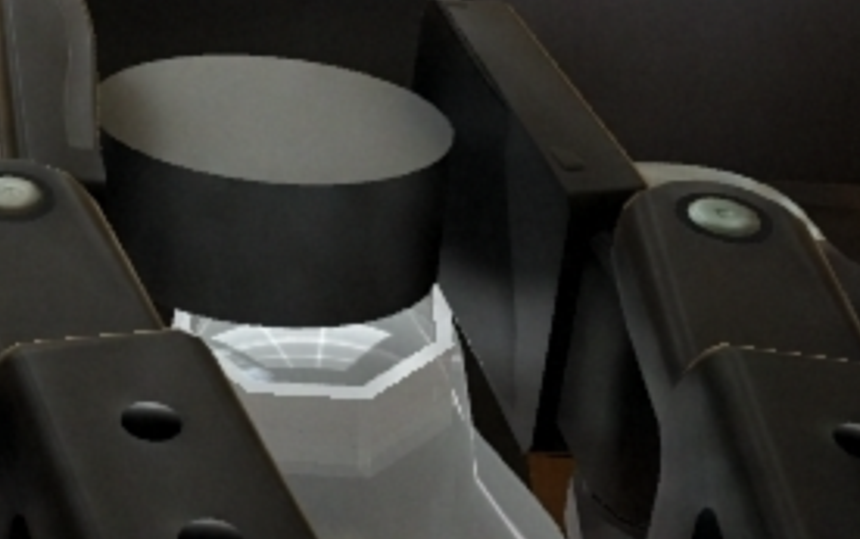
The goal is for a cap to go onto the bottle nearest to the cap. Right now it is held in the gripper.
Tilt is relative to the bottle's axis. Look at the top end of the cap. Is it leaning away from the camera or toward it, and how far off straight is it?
Away from the camera, 15 degrees
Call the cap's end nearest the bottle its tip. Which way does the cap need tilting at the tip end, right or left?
Right
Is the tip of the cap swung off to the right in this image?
No.
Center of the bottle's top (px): [311, 301]
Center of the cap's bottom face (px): [257, 246]
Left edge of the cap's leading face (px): [82, 229]
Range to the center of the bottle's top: 17.0 cm
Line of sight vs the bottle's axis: 49°
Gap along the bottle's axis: 6.1 mm
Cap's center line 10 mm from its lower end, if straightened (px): [253, 150]
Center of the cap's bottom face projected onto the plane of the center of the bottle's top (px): [259, 302]
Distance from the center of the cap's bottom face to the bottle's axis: 4.4 mm
